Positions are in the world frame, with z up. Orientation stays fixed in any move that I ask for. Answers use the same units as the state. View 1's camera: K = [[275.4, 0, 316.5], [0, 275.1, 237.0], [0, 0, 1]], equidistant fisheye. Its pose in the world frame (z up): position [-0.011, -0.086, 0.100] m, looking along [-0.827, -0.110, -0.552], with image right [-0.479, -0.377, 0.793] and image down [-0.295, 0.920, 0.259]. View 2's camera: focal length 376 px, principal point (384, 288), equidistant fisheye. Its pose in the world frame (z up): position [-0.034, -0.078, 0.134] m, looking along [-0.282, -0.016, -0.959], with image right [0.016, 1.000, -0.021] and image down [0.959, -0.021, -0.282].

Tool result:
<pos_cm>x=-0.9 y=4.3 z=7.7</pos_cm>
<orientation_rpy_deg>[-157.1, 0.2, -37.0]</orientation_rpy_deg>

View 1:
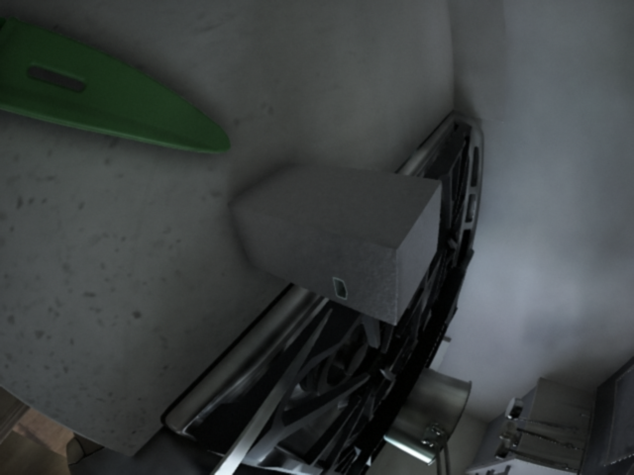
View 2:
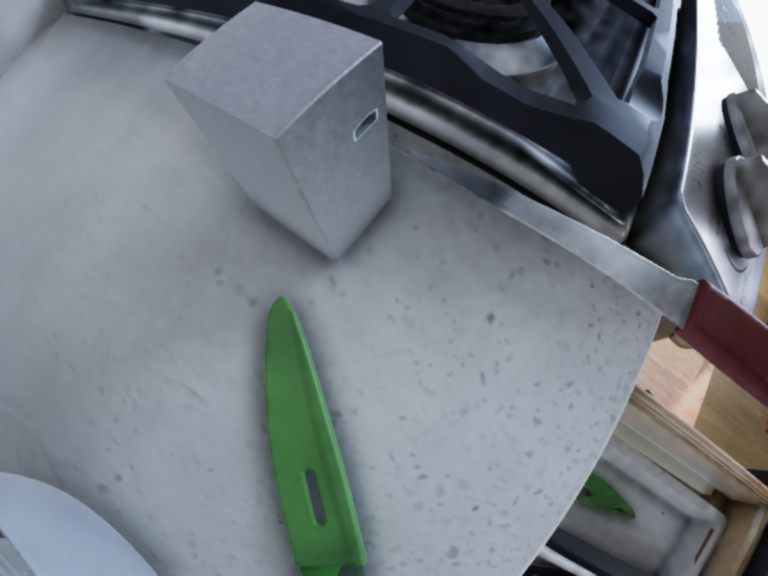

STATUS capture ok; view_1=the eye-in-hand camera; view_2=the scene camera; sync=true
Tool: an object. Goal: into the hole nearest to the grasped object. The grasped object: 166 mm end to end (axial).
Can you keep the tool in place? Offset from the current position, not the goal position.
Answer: x=0.0 y=0.0 z=0.0
